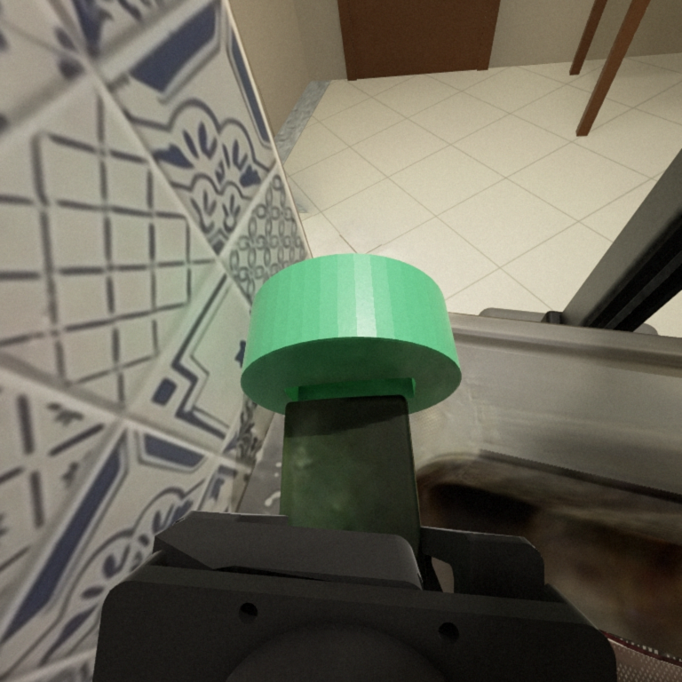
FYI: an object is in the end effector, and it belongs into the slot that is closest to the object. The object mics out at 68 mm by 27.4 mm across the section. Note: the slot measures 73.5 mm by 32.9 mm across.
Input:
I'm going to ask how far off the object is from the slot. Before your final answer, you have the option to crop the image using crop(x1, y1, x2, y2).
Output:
crop(200, 340, 450, 590)
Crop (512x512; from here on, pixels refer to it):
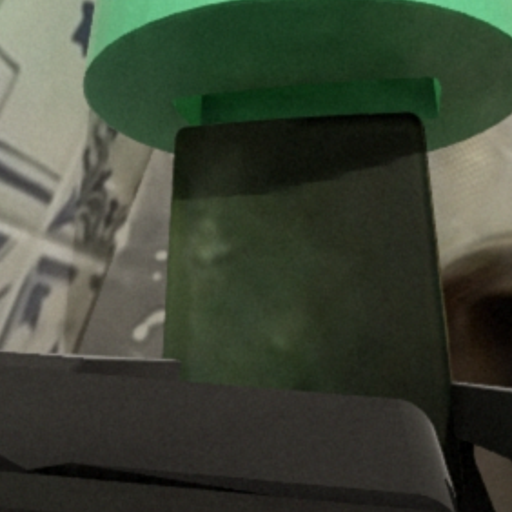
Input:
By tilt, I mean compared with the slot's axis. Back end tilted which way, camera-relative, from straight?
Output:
Away from the camera.
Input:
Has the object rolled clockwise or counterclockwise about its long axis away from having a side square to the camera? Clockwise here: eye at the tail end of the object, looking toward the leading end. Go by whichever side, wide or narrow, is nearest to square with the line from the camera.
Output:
Counterclockwise
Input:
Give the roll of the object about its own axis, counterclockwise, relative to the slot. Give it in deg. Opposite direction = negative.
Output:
-1
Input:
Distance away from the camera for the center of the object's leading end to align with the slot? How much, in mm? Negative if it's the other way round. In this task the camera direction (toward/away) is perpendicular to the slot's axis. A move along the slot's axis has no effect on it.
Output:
-2.1
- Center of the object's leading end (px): (299, 126)
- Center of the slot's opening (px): (308, 107)
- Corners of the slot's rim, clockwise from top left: (164, 96), (441, 72), (438, 117), (199, 135)
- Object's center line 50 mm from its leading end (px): (306, 324)
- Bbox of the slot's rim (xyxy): [164, 72, 441, 135]
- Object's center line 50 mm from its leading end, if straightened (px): (304, 324)
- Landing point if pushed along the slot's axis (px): (299, 110)
